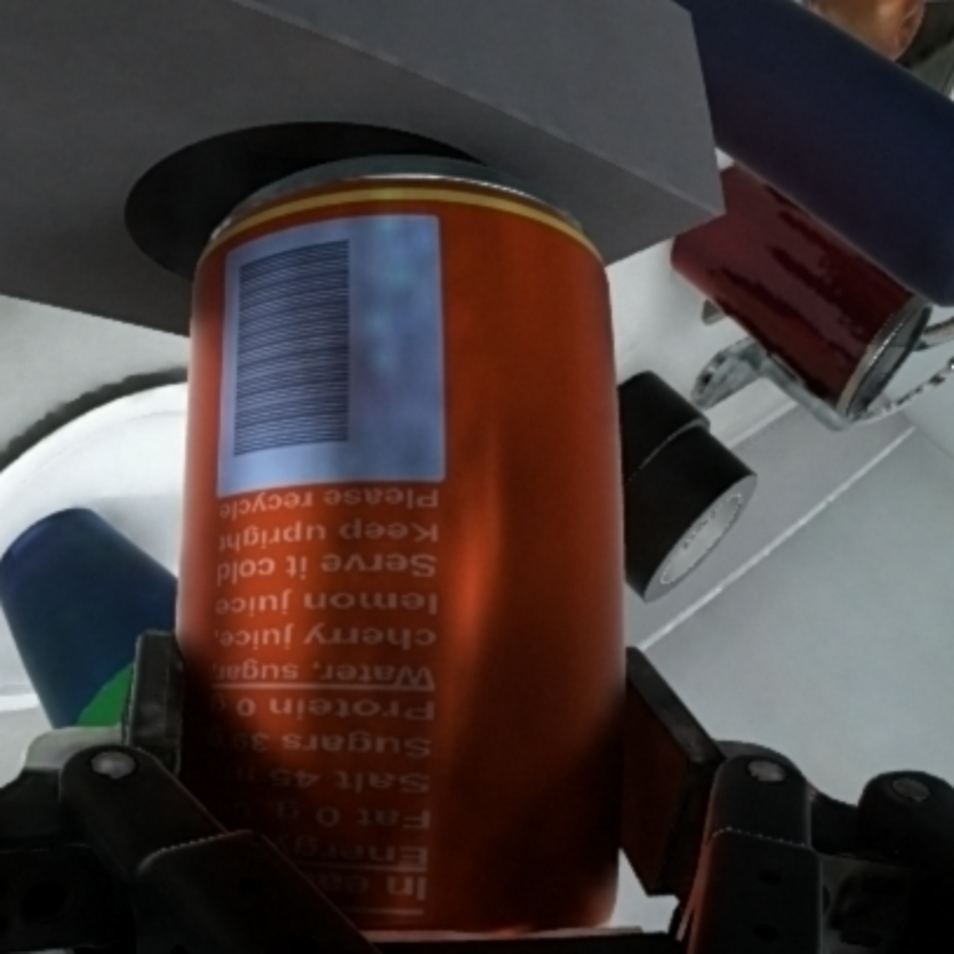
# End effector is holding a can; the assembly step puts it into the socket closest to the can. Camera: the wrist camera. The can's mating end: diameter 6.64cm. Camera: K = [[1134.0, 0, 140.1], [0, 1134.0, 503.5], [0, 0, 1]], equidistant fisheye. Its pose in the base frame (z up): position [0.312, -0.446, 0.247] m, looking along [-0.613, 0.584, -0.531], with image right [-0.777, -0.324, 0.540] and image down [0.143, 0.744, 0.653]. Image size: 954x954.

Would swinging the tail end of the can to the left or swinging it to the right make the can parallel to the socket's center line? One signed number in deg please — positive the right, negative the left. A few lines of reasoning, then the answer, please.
Leading end at (399, 232)
50 mm back along its center line: (399, 538)
If it were straight, that would be at (400, 537)
The difference has a component of 1.2 px to the left
At about 6.68 px/mm, that's 1.2 / 6.68 = 0.2 mm
Its tail end leans asin(0.2 / 50) = 0° that way
=> 0
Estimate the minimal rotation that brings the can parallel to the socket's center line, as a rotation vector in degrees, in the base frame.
[1, 0, 0]
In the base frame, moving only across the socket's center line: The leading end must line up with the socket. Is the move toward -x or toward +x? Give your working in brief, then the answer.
Move to the right ≈ -12.9 mm, along [-0.64, -0.41, 0.65]
Move further from the camera ≈ 7.8 mm, along [-0.69, 0.67, -0.26]
x: -12.9 × -0.64 + 7.8 × -0.69 = 2.9 mm
=> +x
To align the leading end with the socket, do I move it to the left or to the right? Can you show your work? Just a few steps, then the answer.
Leading end at (399, 232), socket at (321, 227)
Gap along the axis ≈ 4.9 mm
Pushed straight in, it lands at (398, 206)
Its miss has a component of 77.0 px to the right
Scale that way ≈ 5.99 px/mm
Offset = 77.0 / 5.99 = 12.9 mm
=> Left
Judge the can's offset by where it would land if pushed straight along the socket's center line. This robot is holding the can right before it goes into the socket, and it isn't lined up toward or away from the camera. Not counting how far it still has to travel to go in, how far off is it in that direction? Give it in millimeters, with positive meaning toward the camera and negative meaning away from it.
+7.8 mm
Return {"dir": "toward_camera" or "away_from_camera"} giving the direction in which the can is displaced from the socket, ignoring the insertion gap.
{"dir": "toward_camera"}
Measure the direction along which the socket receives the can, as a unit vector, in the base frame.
[-0.32, -0.62, -0.72]
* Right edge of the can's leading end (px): (566, 237)
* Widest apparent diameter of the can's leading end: 335 px
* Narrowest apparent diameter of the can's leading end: 150 px
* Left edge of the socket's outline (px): (125, 230)
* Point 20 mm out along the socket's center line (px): (320, 336)
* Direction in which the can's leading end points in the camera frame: [0.07, -0.98, 0.21]
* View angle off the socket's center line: 63°
